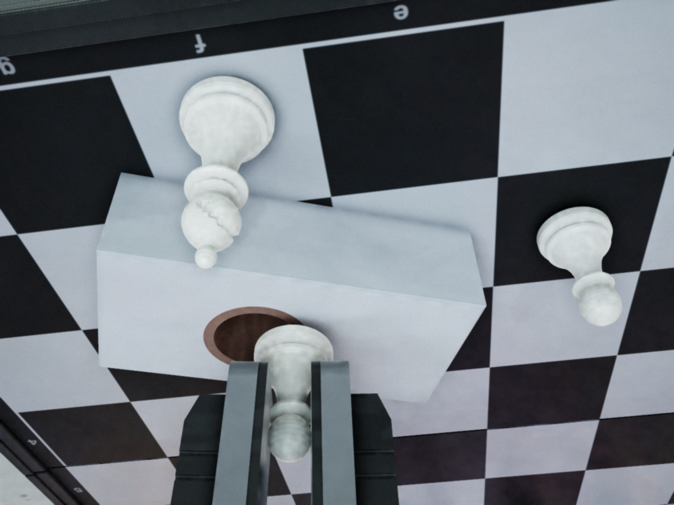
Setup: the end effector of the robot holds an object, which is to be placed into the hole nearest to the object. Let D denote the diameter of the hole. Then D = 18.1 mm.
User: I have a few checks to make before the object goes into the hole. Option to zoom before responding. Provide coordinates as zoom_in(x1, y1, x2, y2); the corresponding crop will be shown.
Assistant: zoom_in(110, 205, 410, 505)
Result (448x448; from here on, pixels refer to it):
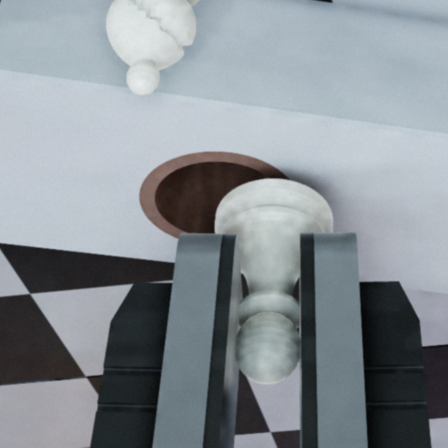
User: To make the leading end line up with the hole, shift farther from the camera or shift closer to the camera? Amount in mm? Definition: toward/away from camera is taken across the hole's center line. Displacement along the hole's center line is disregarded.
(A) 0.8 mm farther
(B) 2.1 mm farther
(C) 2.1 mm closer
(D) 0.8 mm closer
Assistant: B
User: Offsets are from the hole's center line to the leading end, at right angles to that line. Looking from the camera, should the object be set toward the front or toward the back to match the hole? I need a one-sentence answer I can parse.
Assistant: It should be set toward the back.
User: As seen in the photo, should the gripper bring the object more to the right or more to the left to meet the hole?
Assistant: It should bring it more to the left.
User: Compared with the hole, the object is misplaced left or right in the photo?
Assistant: Right
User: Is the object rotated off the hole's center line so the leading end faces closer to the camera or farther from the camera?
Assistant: farther
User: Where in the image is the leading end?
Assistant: (274, 216)
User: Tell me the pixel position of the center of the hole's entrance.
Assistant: (219, 201)
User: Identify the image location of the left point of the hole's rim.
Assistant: (154, 199)
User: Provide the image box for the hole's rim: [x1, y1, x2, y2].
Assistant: [154, 161, 282, 238]
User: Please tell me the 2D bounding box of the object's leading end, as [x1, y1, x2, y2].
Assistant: [216, 174, 332, 254]
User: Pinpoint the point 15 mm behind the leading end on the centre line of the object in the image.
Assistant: (270, 304)
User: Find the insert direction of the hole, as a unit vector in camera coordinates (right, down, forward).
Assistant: [-0.02, -0.72, 0.70]
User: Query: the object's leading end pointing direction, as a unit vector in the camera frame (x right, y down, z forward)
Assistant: [-0.01, -0.63, 0.77]
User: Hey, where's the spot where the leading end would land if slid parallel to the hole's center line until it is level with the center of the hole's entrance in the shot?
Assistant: (275, 195)
